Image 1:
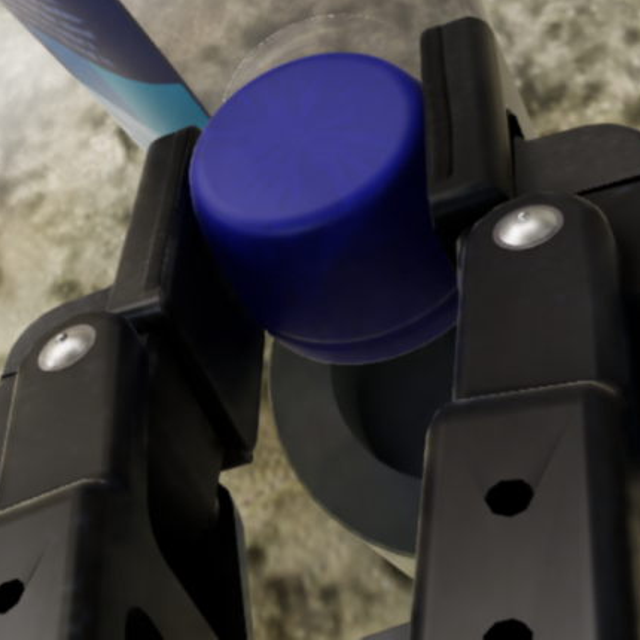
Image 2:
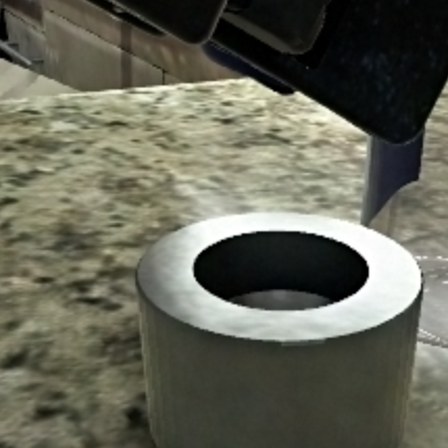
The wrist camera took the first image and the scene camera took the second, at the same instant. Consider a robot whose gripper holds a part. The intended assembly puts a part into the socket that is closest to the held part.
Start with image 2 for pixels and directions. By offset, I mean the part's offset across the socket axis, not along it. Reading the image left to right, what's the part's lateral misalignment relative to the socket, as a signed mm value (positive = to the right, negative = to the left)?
+1 mm
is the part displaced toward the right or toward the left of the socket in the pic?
toward the right
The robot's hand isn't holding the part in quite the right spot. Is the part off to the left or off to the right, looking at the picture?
It's off to the right.
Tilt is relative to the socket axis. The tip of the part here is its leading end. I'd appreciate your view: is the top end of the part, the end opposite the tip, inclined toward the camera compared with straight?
No
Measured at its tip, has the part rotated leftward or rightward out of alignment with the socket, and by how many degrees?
Leftward, 13.8°
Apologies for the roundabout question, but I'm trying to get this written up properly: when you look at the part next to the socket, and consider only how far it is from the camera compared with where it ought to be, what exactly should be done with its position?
Move it closer to the camera
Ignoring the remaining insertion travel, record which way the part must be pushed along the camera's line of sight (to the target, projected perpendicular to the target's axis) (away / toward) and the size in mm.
Toward, 1 mm
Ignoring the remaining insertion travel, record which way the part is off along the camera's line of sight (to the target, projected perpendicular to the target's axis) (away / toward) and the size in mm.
Away, 1 mm
